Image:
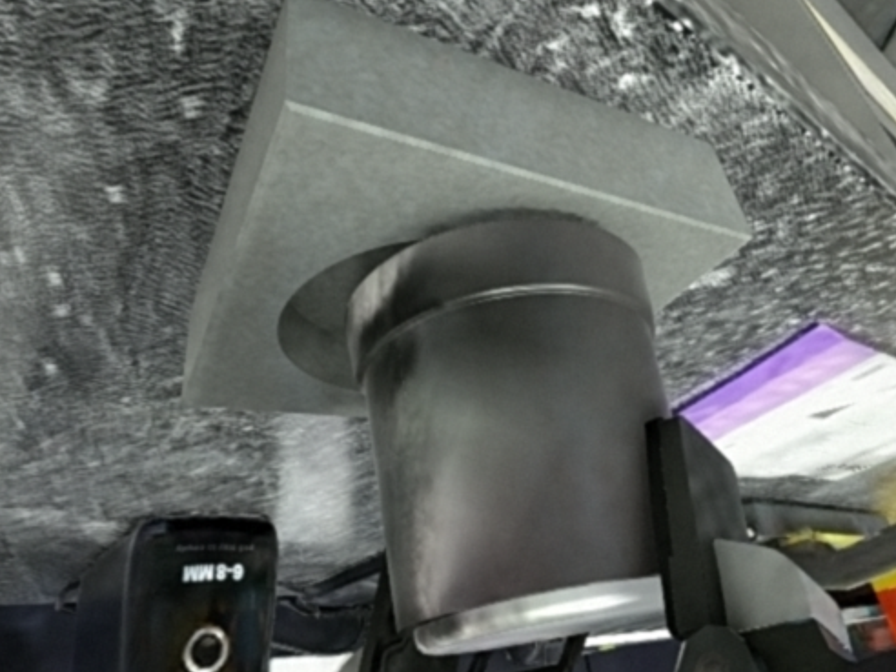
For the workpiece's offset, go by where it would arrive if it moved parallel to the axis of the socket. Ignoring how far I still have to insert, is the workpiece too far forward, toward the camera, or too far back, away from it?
It's too far forward.
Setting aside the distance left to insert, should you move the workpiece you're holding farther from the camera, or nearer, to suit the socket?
Farther
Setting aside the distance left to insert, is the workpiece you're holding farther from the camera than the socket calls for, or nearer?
Nearer
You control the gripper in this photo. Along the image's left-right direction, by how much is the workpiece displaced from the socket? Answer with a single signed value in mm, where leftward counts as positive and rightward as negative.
-17 mm
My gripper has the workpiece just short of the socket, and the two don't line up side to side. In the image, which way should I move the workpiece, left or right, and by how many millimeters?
Left, 17 mm
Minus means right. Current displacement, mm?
-17 mm
